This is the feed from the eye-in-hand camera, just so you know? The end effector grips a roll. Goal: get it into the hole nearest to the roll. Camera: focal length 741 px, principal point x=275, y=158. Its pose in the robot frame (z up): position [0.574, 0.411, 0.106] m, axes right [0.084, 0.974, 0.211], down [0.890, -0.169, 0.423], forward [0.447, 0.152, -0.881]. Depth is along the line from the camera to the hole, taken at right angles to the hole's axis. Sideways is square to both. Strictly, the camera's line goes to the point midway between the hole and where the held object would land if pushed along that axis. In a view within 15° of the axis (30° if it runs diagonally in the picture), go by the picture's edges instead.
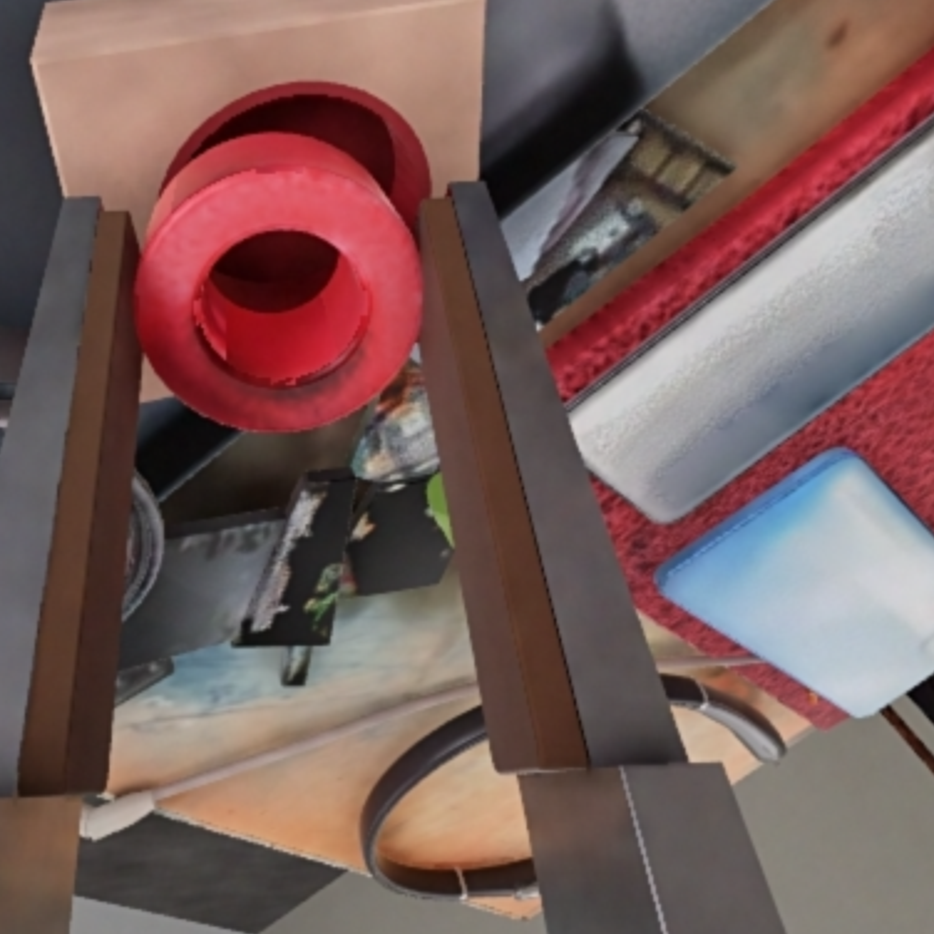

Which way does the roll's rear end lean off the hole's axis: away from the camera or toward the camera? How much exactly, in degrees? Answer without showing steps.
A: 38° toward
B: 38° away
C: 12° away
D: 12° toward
D

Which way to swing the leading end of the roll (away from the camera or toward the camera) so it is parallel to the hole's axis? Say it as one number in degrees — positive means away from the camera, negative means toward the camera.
-12

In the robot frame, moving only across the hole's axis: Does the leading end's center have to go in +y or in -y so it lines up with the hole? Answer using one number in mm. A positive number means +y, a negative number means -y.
5.1

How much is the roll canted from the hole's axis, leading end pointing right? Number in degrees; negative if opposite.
4

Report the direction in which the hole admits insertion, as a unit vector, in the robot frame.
[0.00, 0.00, -1.00]

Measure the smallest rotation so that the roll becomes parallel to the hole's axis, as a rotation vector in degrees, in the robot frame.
[-7, 11, 0]

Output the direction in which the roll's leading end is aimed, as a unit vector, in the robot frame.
[0.18, 0.12, -0.98]
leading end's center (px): x=272, y=251
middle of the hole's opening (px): x=298, y=214
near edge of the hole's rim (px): x=252, y=106
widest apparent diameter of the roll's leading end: 249 px
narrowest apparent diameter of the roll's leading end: 229 px
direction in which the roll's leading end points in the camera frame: [-0.07, -0.27, 0.96]
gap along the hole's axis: 7.0 mm
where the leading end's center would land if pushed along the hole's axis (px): x=261, y=223
